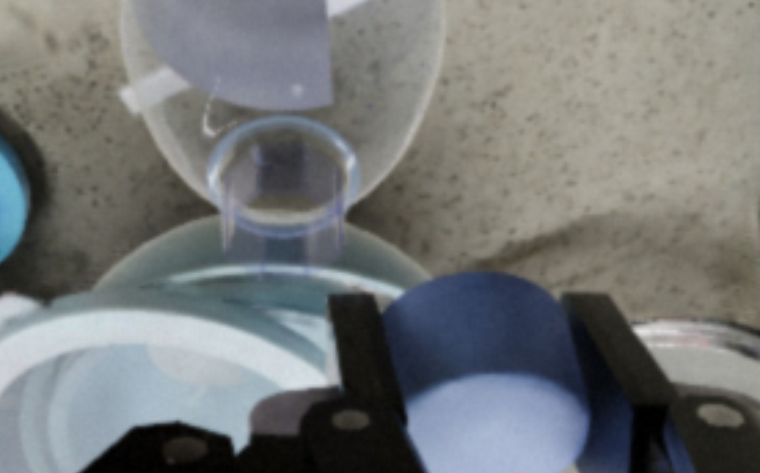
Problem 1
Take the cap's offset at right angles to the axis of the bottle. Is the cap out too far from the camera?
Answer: No

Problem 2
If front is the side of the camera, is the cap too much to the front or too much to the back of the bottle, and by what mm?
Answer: Too much to the front, 11.6 mm.

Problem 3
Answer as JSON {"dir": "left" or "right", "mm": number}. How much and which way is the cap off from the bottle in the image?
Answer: {"dir": "right", "mm": 29.4}

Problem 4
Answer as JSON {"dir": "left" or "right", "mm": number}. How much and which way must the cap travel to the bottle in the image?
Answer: {"dir": "left", "mm": 29.4}

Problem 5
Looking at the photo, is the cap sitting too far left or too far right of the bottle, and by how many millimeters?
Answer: Too far right, 29.4 mm
